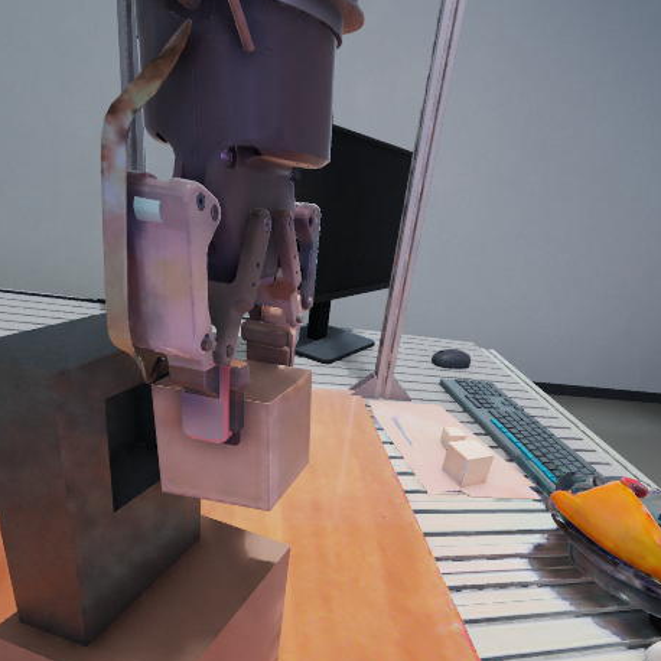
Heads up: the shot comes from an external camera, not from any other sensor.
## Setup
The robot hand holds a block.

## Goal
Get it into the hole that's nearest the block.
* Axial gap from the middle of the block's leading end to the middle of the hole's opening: 7 mm
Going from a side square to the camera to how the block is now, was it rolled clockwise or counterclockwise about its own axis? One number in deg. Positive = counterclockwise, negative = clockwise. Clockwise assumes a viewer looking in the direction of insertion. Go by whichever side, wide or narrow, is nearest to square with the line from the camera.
+26
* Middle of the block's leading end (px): (189, 419)
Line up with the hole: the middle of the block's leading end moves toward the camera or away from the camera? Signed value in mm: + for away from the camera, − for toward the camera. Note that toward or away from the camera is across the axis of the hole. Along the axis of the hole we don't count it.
-15
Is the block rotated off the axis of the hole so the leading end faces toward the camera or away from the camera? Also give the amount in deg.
1° toward
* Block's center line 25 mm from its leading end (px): (232, 427)
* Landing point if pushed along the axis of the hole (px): (178, 416)
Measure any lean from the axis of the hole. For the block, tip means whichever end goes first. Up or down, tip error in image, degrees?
Down 7°
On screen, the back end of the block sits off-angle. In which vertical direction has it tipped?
Up
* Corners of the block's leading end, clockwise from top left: (150, 383), (214, 354), (218, 446), (161, 492)
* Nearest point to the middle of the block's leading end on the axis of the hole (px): (165, 437)
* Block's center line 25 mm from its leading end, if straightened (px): (230, 432)
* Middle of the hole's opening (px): (154, 433)
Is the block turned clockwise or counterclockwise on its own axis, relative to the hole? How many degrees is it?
2° clockwise
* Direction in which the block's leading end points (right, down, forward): [-0.98, -0.16, 0.10]
